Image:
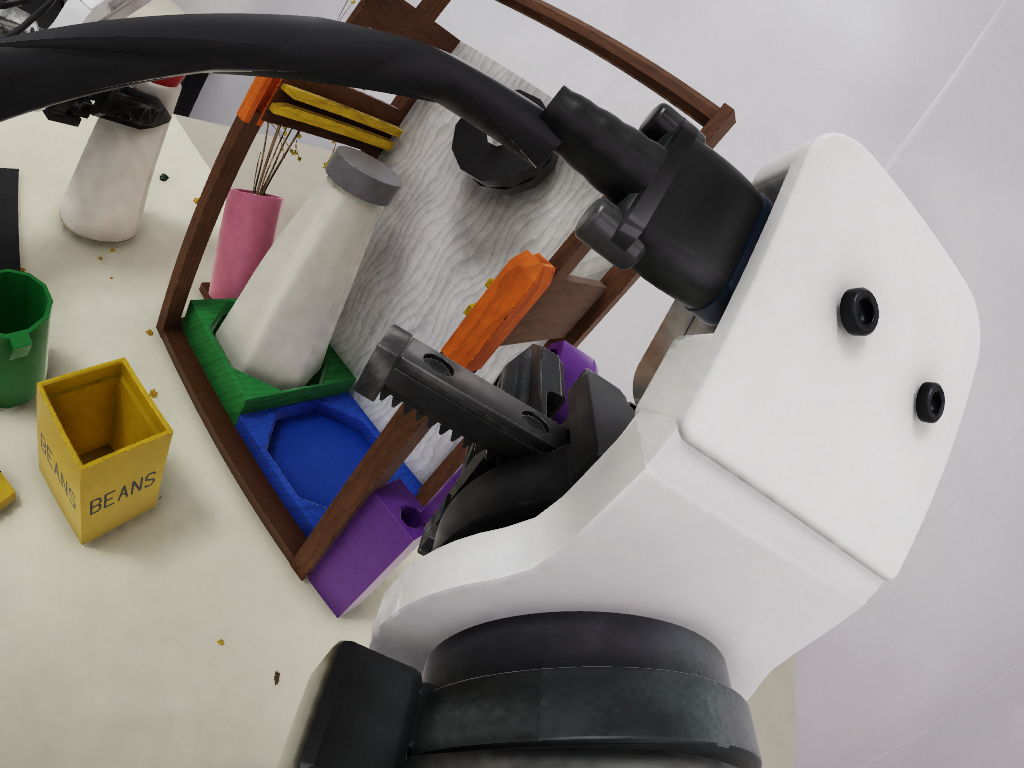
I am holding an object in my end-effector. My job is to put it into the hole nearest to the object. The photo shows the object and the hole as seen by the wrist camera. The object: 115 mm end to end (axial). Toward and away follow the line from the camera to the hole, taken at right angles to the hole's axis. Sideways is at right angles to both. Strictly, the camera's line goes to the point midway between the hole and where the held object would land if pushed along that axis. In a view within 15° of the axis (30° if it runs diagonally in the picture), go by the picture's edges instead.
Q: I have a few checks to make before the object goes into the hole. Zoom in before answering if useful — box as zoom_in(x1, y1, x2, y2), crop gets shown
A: zoom_in(370, 470, 470, 570)
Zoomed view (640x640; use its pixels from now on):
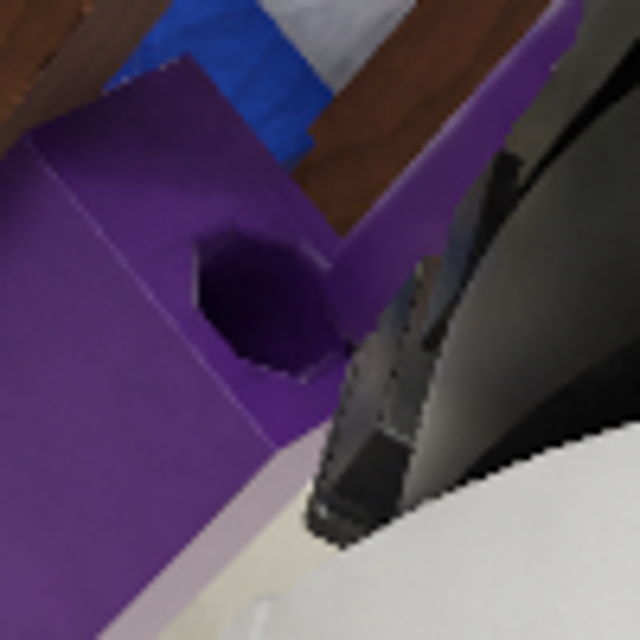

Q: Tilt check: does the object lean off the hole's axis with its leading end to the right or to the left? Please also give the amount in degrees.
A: 0°

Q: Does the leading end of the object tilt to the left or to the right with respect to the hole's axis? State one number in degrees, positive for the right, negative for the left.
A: 0

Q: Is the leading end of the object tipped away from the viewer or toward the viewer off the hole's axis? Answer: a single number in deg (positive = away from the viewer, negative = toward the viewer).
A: +13

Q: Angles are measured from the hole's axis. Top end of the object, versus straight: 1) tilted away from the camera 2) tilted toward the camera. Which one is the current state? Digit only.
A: 2

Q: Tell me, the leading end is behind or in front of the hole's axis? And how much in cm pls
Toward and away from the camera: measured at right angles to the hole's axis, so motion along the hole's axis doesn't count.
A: Behind, 0.28 cm

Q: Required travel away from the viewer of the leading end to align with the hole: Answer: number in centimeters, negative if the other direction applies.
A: -0.28

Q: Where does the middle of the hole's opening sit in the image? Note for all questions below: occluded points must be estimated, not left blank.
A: (274, 296)

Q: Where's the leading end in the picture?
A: (369, 310)

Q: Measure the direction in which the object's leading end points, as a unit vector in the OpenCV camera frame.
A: [-0.51, 0.61, 0.60]

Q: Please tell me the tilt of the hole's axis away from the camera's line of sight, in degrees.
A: 47°

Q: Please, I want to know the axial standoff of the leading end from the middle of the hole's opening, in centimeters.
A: 0.28 cm

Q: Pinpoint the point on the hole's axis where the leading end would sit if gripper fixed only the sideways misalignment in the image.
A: (293, 275)

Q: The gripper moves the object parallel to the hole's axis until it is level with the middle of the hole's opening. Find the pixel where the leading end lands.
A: (350, 330)

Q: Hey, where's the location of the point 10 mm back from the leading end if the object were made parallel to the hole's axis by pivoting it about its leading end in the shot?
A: (440, 235)
